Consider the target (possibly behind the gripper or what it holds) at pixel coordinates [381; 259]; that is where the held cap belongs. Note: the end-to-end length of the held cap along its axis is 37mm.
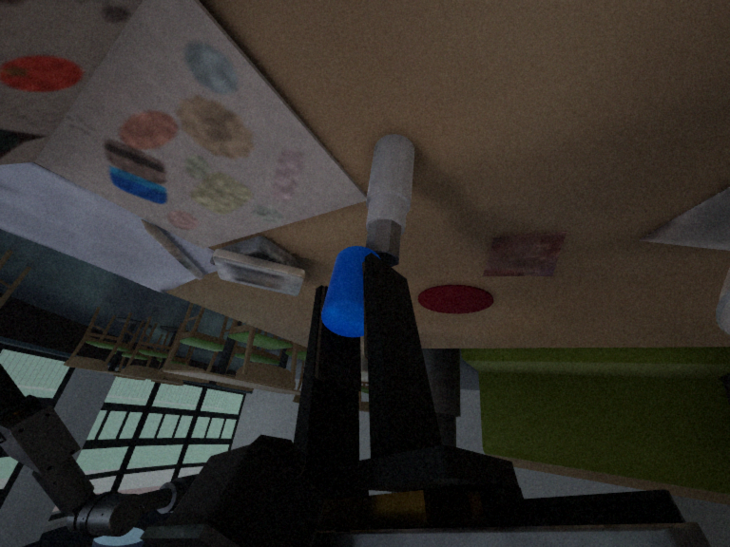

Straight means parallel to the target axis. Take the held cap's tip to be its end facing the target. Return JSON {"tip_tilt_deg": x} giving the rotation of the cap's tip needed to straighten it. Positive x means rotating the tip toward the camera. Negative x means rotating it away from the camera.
{"tip_tilt_deg": 21.3}

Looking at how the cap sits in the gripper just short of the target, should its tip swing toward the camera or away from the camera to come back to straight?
Its tip should swing 21.3° toward the camera.

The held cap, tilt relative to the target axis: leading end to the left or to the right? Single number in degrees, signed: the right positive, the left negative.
0.0

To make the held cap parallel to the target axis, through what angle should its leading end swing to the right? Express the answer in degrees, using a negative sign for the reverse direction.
0.0

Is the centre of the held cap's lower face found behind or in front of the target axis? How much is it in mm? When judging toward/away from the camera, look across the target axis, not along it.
In front, 0.5 mm
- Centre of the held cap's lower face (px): (358, 264)
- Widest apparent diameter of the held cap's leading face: 47 px
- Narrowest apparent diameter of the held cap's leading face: 35 px
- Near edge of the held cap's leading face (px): (360, 245)
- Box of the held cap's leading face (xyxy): [335, 245, 382, 281]
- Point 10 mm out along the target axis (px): (379, 276)
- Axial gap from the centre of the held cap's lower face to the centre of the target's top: 4.8 mm
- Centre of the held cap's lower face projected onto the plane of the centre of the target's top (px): (360, 256)
